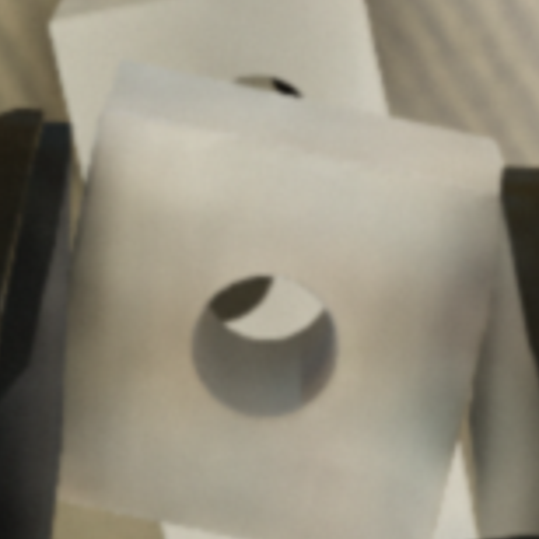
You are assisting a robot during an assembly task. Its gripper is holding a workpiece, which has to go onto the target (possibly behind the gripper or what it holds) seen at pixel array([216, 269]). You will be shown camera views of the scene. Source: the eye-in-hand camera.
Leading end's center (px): (268, 275)
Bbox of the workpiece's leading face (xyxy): [40, 55, 498, 490]
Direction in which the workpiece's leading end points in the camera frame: [-0.01, -0.10, 0.99]
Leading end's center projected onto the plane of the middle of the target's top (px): (268, 269)
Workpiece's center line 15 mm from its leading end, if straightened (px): (265, 350)
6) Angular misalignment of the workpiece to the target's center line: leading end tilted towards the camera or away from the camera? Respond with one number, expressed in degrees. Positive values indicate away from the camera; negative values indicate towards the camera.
0
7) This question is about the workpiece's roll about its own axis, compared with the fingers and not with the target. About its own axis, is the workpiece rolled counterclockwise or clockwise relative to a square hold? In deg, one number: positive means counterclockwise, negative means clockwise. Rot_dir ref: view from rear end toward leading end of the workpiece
-10
